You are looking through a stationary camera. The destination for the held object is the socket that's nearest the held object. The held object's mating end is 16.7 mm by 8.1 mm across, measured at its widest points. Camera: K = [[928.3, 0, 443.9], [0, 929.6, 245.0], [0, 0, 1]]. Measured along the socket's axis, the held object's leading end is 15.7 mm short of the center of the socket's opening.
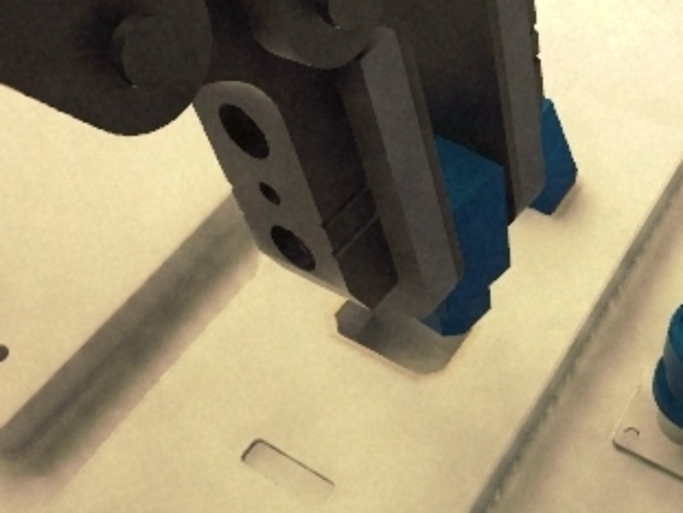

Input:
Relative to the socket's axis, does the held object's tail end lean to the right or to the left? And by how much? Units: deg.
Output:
left, 4°
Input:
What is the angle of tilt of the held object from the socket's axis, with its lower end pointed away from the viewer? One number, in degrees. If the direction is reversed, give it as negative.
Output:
-6
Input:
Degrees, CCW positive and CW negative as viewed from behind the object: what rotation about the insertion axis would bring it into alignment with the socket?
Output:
11°
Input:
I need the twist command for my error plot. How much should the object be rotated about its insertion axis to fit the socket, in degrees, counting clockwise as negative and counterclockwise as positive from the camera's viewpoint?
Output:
11°
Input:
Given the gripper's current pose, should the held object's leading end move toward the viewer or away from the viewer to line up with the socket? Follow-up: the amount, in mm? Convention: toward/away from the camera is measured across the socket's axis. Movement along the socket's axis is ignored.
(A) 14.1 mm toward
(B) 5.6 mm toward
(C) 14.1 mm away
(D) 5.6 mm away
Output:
D
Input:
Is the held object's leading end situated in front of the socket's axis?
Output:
yes
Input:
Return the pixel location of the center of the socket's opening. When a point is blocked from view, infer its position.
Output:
[399, 327]
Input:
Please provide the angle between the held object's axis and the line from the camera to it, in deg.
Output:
40°
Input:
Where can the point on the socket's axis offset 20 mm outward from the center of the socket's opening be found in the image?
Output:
[390, 250]
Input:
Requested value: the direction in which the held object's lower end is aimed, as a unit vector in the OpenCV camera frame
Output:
[0.10, 0.67, 0.73]
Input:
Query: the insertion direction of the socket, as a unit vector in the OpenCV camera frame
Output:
[0.02, 0.61, 0.79]
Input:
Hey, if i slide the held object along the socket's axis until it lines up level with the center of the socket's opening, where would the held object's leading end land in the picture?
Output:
[432, 355]
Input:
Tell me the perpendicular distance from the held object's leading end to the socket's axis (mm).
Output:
7.3 mm
